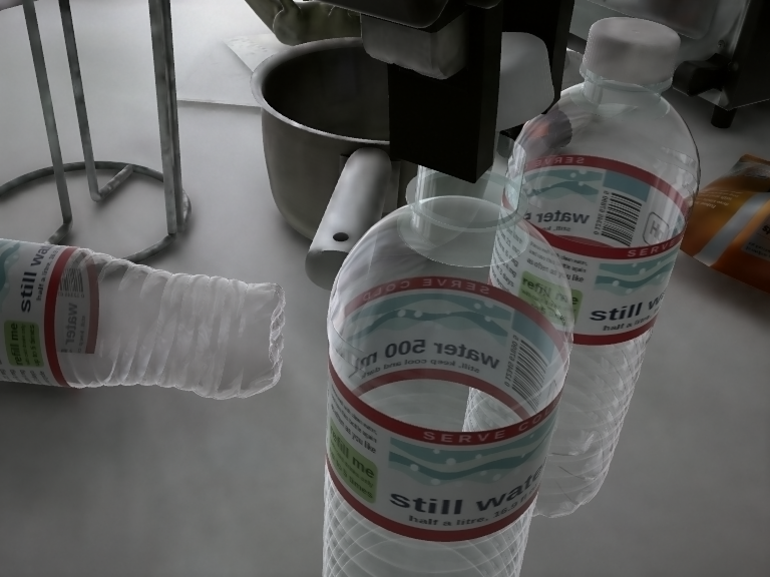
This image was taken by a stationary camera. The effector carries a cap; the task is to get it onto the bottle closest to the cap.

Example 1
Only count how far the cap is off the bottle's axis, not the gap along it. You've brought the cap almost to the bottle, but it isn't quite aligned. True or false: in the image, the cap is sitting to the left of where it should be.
False

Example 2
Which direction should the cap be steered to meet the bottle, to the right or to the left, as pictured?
It should be steered to the left.

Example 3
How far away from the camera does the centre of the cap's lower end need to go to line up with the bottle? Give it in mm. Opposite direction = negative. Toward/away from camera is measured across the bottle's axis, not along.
0.1

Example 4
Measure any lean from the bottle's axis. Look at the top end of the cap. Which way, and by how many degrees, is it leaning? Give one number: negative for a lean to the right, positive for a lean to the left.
+16.6°
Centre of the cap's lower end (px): (489, 104)
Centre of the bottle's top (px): (467, 194)
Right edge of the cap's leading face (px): (554, 94)
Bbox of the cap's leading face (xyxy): [426, 77, 554, 135]
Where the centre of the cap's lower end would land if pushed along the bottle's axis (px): (476, 196)
